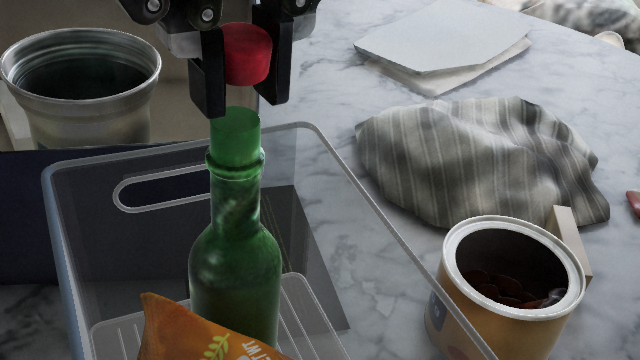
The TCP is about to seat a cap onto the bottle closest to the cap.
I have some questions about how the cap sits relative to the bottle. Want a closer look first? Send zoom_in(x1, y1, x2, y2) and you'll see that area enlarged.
zoom_in(150, 20, 310, 180)
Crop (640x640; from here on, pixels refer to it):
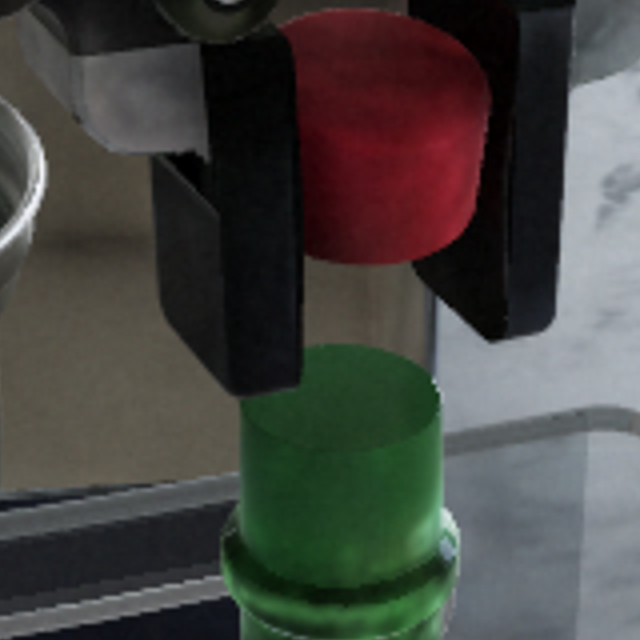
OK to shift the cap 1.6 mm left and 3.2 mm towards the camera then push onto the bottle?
No. Swing the cap's top 4° left and 9° away from the camera, pivoting on its bottom. Then make that move, and guide it straight on.
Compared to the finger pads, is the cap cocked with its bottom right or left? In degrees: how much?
Right, 1°
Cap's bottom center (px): (356, 190)
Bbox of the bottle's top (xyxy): [239, 342, 441, 451]
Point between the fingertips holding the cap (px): (360, 329)
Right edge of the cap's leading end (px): (476, 200)
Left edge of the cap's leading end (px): (234, 181)
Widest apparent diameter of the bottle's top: 202 px
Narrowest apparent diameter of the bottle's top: 109 px
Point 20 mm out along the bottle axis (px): (340, 225)
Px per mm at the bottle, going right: 9.6
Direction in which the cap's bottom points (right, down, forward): [-0.16, 0.67, 0.72]
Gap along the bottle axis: 22.2 mm
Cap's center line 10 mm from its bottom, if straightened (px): (357, 99)
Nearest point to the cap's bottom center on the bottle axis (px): (340, 206)
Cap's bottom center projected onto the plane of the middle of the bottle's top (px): (355, 379)
